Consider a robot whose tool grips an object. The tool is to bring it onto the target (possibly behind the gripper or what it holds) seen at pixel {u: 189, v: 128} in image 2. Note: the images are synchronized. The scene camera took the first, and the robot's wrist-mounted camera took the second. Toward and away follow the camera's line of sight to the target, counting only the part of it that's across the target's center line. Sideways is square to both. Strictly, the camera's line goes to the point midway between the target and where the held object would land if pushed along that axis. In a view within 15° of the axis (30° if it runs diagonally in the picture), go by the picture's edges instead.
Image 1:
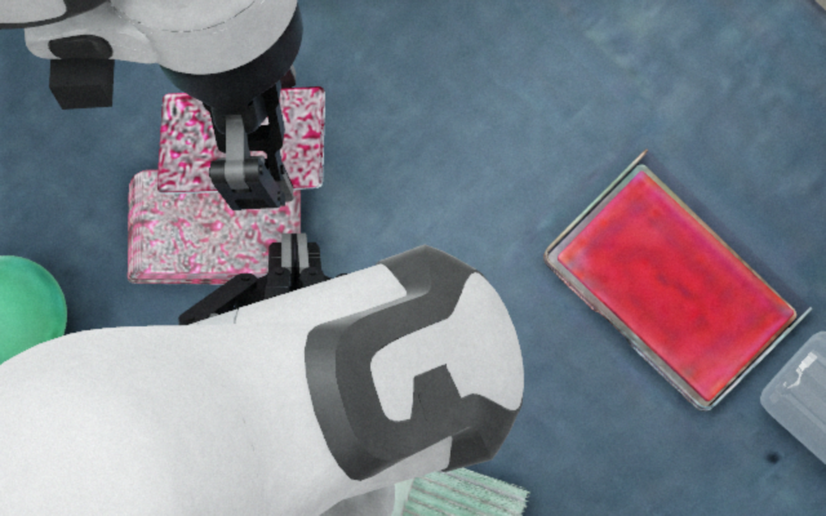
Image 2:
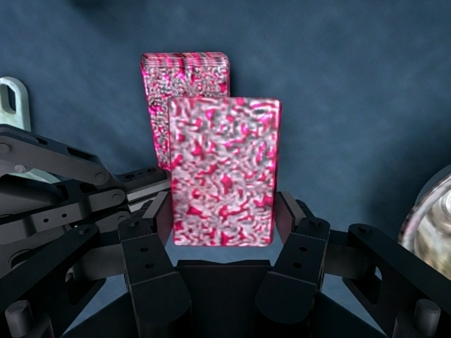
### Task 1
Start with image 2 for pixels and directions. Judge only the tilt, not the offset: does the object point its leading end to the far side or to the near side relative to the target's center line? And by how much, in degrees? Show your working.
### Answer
Leading end at [226, 177]
10 mm back along its center line: [226, 182]
If it were straight, that would be at [223, 186]
The difference has a component of 4.0 px to the near side
At about 1.55 px/mm, that's 4.0 / 1.55 = 2.6 mm
Its back end leans asin(2.6 / 10) = 15° that way, so its leading end points to the far side
Answer: far side, 15 degrees

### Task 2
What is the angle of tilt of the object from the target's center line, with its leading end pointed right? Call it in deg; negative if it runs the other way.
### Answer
-2

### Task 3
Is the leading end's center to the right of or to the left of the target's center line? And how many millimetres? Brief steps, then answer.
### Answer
Leading end at [226, 177], target at [189, 128]
Gap along the axis ≈ 46.1 mm
Pushed straight on, it lands at [235, 145]
Its miss has a component of 48.4 px right
Scale that way ≈ 1.37 px/mm
Offset = 48.4 / 1.37 = 35.3 mm
Answer: right, 35.3 mm

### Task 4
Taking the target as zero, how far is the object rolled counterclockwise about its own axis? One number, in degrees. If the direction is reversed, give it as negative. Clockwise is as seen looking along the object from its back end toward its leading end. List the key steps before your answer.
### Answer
Across its leading end, its midline runs from [175, 176] to [277, 177]
Matched to the target, that would run from [175, 177] to [277, 176]
So it's rolled about 1° clockwise
Answer: -1
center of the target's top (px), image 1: [219, 221]
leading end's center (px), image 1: [243, 140]
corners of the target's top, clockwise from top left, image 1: [138, 169], [301, 170], [301, 275], [137, 274]
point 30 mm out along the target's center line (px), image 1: [220, 208]
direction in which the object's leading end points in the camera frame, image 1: [0.13, 0.38, 0.92]
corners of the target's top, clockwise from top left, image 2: [140, 63], [228, 62], [230, 183], [159, 179]
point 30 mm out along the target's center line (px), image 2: [176, 144]
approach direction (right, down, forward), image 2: [0.15, -0.47, 0.87]
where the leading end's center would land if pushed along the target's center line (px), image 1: [242, 163]

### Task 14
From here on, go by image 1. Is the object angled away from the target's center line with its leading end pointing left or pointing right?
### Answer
right
